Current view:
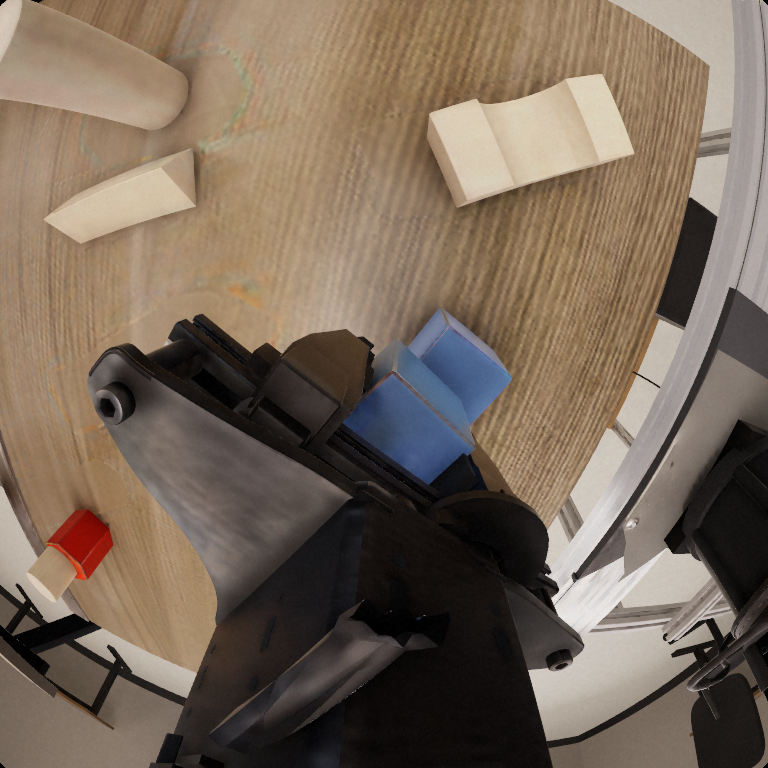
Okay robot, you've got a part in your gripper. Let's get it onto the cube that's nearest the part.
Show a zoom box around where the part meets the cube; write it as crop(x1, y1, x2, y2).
crop(230, 110, 580, 460)
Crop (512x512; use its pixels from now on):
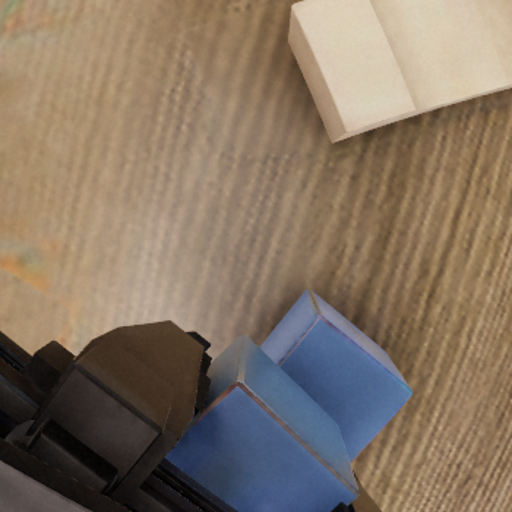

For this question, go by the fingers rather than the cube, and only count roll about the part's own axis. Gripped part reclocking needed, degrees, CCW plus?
+4.6°

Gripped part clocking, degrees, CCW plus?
-4.6°

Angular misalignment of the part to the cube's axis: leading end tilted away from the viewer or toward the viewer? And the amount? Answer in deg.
away, 1.9°

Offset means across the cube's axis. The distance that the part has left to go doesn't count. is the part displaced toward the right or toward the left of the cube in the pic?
toward the left

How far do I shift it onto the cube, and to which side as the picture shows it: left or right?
18 mm to the right

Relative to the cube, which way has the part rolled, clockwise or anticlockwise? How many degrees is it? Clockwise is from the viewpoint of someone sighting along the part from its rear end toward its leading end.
clockwise, 7.3°

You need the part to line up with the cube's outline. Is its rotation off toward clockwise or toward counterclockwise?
It's off toward clockwise.

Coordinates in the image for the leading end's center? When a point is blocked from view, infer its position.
x=242, y=424

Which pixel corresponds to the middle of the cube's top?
x=326, y=406

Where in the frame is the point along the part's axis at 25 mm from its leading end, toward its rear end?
x=238, y=482

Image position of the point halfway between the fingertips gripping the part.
x=237, y=439

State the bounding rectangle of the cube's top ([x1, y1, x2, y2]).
[231, 312, 418, 487]

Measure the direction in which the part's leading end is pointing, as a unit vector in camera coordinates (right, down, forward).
[0.06, -0.36, 0.93]

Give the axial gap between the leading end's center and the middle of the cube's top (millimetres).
5 mm

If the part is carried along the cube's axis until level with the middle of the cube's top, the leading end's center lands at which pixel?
x=243, y=414

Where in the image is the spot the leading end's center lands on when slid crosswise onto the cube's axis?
x=328, y=416

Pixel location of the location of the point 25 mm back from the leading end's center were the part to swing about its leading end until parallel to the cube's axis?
x=238, y=486
